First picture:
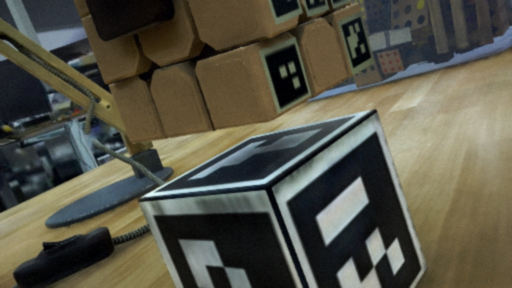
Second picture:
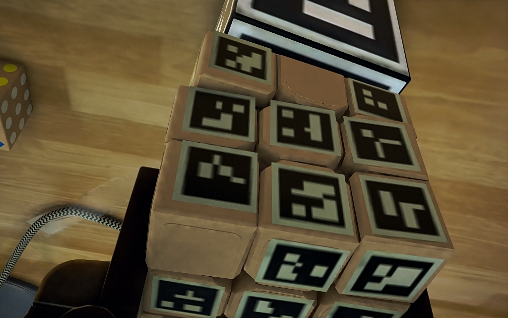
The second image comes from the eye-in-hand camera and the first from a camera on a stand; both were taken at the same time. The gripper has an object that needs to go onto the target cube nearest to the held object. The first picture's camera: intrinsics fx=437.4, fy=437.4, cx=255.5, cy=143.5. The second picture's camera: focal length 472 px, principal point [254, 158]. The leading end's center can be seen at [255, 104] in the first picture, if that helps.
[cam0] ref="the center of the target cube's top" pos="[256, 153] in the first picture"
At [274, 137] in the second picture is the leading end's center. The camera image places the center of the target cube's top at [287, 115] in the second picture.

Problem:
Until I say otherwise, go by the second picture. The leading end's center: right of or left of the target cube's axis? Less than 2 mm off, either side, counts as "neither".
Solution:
Left
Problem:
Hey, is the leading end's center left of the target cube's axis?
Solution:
Yes
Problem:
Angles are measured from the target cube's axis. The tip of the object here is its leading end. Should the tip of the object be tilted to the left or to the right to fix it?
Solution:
The tip should be tilted to the right.
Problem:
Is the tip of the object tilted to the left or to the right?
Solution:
The tip is tilted to the left.
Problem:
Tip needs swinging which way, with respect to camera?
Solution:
Toward the camera.
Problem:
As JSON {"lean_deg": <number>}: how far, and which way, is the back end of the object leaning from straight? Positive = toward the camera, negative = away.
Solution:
{"lean_deg": 4}
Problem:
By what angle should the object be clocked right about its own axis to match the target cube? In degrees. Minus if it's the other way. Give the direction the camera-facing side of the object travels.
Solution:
1
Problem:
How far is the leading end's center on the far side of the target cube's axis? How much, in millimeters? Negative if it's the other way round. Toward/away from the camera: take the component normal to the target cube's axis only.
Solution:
-4
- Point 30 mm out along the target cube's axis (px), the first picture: [221, 60]
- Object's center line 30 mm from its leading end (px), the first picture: [224, 6]
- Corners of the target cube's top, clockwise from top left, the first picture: [135, 199], [250, 135], [378, 107], [266, 185]
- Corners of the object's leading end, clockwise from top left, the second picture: [207, 25], [410, 94], [322, 216], [163, 172]
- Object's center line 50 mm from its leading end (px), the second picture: [268, 285]
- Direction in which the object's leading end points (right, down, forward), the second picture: [0.06, -0.70, 0.71]
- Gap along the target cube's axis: 14 mm
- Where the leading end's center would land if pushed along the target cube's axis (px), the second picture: [277, 105]
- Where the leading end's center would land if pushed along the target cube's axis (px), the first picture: [270, 147]
